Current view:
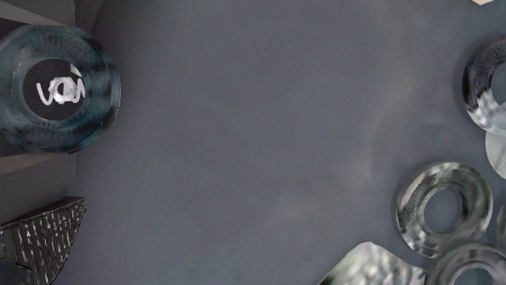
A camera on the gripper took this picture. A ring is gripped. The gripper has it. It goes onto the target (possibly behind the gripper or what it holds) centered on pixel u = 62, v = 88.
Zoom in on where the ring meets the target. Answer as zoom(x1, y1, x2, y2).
zoom(0, 0, 220, 220)
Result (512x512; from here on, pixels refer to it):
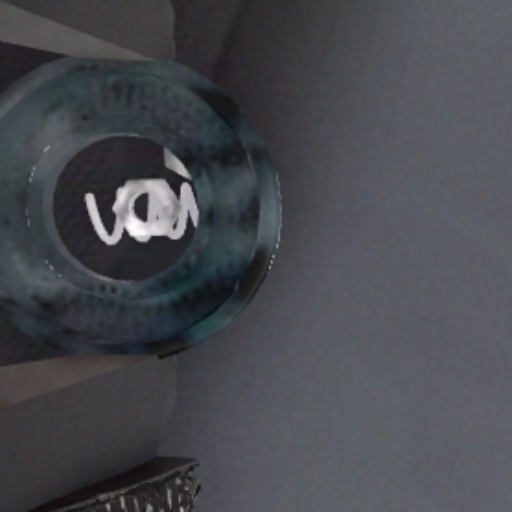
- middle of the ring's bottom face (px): [129, 208]
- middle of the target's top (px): [145, 206]
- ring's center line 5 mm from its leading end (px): [121, 208]
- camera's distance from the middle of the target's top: 20.4 cm
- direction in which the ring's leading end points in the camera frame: [-0.14, -0.08, 0.99]
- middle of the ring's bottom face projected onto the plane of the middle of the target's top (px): [133, 208]
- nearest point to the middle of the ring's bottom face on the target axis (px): [141, 206]
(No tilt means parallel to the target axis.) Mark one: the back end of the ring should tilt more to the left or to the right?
right
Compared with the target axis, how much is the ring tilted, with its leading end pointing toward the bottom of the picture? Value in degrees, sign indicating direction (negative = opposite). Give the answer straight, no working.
2
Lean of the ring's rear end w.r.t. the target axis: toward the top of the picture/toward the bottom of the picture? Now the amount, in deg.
2° up
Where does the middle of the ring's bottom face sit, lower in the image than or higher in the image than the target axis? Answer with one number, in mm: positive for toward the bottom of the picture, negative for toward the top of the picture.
0.4
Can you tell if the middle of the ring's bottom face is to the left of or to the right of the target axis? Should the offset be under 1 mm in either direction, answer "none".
left
